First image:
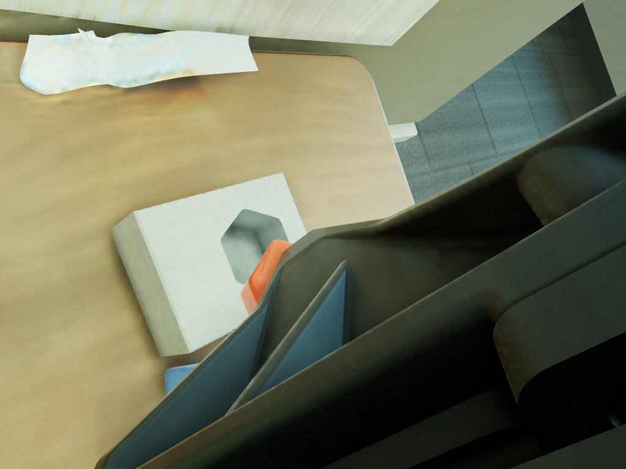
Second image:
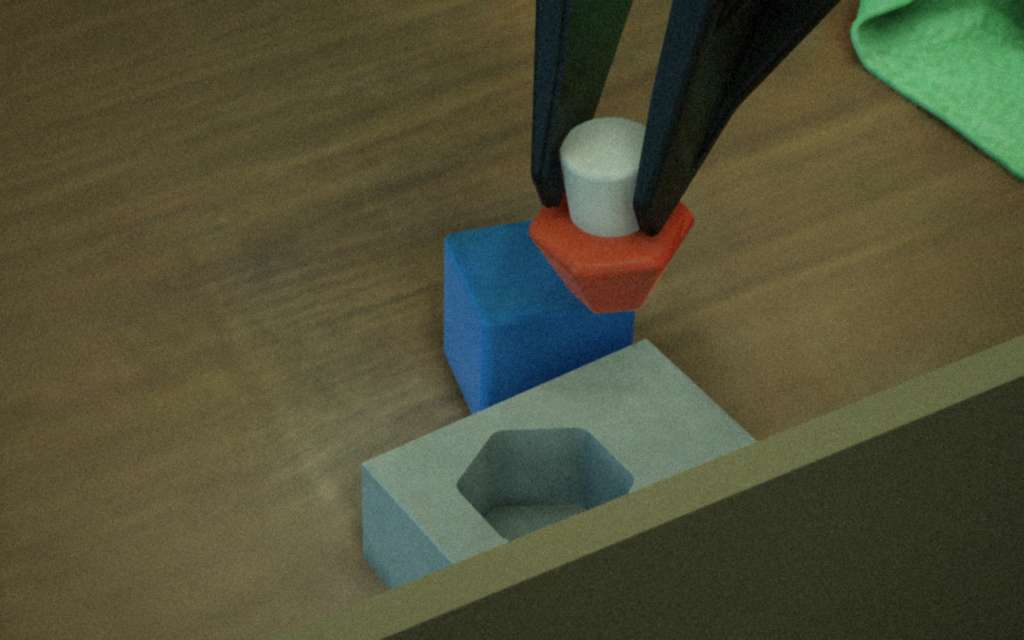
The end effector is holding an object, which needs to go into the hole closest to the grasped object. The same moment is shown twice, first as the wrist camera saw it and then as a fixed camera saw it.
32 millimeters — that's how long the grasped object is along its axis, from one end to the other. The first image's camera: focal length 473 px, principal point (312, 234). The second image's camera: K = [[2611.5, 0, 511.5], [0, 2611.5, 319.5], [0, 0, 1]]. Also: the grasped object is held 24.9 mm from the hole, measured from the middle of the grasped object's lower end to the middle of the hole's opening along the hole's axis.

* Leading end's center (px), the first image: (261, 297)
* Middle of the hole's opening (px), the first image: (259, 249)
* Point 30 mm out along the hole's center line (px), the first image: (310, 228)
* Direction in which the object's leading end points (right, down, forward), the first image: [-0.67, 0.24, 0.70]
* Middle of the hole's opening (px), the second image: (545, 482)
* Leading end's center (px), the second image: (613, 287)
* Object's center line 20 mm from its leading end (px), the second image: (610, 200)
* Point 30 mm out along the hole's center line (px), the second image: (550, 355)
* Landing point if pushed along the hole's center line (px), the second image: (607, 392)
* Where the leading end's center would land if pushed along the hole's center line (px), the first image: (221, 308)
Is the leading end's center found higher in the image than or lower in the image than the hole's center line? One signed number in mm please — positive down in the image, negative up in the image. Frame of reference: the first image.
+15
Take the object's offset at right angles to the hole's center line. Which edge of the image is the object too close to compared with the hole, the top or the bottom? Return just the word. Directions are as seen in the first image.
bottom
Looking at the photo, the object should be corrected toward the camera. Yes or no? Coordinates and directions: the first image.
No
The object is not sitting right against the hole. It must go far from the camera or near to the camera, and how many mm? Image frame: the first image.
Far from the camera, by 22 mm.
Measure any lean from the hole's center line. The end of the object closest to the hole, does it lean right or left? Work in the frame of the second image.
It leans right.
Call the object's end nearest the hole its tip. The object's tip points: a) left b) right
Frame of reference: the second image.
b
